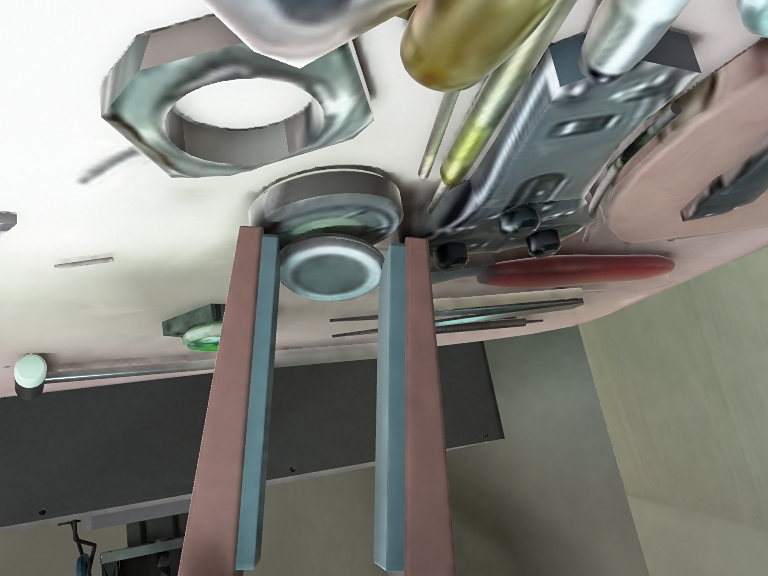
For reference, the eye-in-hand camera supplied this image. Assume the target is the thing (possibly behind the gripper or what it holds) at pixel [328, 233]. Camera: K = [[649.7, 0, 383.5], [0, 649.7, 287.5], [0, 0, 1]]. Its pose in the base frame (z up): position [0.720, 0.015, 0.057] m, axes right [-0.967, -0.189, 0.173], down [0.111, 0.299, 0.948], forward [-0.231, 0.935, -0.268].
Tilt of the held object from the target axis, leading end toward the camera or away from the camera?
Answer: away
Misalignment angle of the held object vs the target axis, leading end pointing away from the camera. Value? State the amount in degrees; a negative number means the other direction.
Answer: 17
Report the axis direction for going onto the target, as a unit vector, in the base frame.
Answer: [0.00, 0.00, -1.00]
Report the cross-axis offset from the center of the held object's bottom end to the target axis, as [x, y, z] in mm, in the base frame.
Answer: [0.6, -6.6, 0.0]
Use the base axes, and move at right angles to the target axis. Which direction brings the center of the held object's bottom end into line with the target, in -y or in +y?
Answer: -y
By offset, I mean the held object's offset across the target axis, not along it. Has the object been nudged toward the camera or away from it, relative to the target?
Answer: Away from it
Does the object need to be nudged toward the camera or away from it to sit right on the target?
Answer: Toward it
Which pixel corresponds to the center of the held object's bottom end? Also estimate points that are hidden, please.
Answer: (331, 263)
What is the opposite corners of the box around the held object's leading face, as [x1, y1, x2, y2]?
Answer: [276, 230, 385, 292]
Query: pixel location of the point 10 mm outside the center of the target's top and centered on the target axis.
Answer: (335, 277)
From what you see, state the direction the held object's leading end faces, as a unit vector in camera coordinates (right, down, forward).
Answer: [-0.02, -0.84, 0.54]
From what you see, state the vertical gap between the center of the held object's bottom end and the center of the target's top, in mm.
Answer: 5 mm
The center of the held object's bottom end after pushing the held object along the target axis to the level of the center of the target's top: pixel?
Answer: (328, 244)
